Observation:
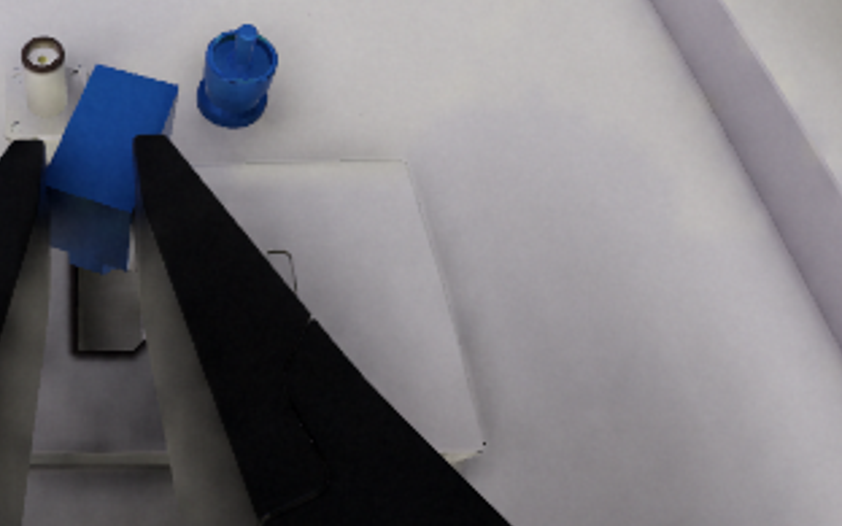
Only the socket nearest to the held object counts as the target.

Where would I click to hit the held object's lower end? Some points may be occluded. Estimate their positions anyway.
[109, 227]
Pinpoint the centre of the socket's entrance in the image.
[111, 291]
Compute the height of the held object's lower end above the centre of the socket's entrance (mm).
7.2
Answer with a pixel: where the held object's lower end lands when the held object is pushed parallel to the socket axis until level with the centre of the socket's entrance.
[109, 245]
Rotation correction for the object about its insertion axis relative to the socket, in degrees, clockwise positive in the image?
-21
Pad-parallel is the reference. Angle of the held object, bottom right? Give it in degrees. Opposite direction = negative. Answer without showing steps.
0
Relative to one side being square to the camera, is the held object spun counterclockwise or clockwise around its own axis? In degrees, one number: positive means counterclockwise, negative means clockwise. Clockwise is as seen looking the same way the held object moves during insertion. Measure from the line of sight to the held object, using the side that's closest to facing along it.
-18
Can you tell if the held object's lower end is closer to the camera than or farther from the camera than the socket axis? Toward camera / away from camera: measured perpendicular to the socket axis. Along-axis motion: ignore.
Farther
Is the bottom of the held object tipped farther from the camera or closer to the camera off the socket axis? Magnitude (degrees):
2 degrees closer
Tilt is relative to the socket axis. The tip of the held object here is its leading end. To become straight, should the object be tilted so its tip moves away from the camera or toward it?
It should be tilted so its tip moves away from the camera.
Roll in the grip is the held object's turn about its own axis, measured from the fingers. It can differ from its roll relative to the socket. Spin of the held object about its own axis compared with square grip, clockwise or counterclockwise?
Clockwise
